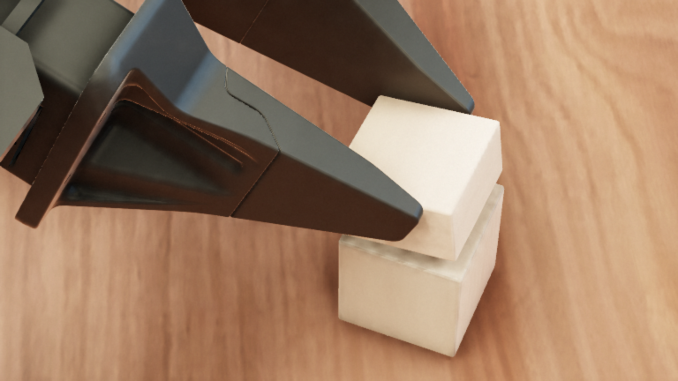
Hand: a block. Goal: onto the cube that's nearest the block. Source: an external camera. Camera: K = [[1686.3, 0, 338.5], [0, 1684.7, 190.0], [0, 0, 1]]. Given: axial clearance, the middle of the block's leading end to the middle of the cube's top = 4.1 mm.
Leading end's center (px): [419, 201]
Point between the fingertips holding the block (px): [439, 169]
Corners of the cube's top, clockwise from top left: [384, 147], [505, 184], [461, 281], [335, 240]
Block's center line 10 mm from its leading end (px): [415, 169]
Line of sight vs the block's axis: 44 degrees
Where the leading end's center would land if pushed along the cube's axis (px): [418, 212]
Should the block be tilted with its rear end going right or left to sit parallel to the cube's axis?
Right
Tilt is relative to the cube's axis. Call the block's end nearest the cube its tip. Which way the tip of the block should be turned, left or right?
It should be turned to the left.
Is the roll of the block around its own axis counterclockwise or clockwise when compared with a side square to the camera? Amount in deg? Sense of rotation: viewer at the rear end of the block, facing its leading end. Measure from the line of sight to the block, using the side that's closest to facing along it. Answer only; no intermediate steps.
27 degrees clockwise
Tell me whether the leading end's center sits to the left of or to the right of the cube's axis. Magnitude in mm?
1 mm left
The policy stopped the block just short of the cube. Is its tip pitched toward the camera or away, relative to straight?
Its tip is pitched toward the camera.
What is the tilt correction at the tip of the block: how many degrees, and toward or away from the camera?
4° away from the camera
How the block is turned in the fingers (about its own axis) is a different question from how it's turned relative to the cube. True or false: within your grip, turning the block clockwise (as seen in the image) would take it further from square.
True
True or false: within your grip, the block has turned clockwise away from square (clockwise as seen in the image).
True
